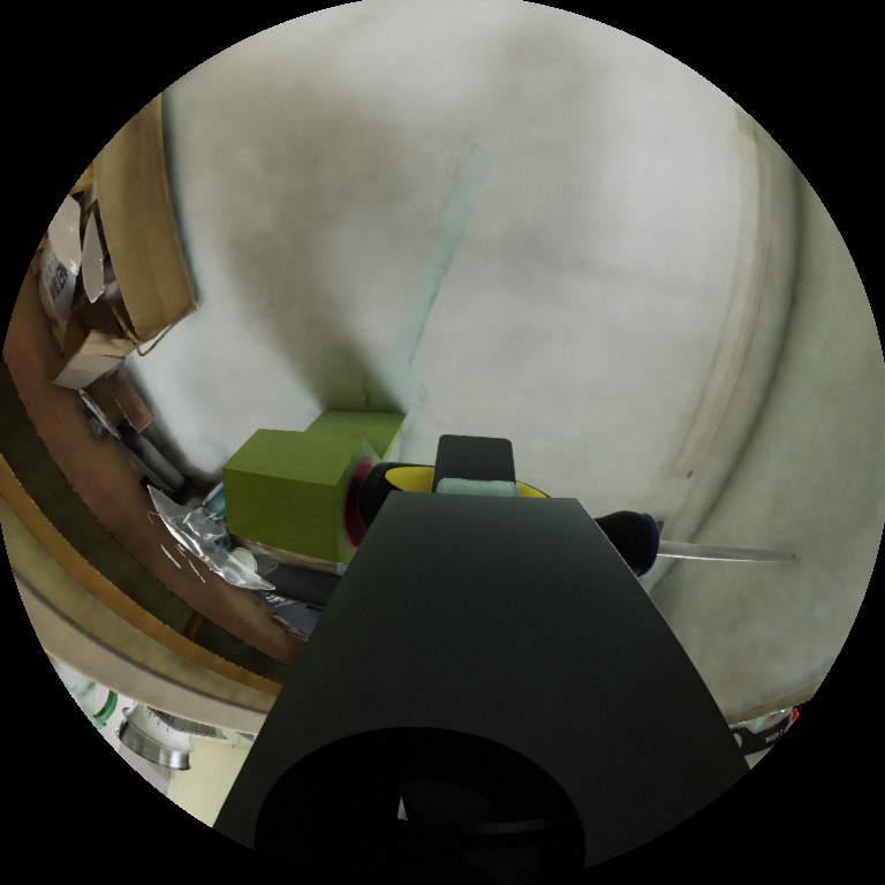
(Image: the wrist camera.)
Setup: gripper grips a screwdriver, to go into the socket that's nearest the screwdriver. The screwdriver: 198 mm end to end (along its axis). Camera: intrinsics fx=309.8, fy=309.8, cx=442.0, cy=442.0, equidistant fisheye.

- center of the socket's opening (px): (363, 505)
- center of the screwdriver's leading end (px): (365, 493)
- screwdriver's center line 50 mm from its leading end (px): (516, 527)
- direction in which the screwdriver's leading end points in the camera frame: [-0.97, -0.19, 0.15]
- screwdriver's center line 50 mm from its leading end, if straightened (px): (519, 508)
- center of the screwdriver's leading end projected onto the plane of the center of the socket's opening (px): (361, 493)
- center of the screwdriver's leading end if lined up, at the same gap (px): (367, 506)

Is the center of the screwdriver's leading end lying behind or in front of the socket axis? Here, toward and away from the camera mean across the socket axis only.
in front

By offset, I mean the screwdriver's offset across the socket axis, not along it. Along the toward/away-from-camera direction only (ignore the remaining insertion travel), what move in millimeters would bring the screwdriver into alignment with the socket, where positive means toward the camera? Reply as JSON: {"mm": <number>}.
{"mm": -3.6}

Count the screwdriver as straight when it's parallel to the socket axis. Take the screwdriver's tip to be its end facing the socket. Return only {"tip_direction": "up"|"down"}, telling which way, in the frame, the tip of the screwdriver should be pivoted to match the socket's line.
{"tip_direction": "down"}

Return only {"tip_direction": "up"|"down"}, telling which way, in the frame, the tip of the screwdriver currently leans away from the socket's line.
{"tip_direction": "up"}
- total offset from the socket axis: 5.5 mm
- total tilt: 7 deg
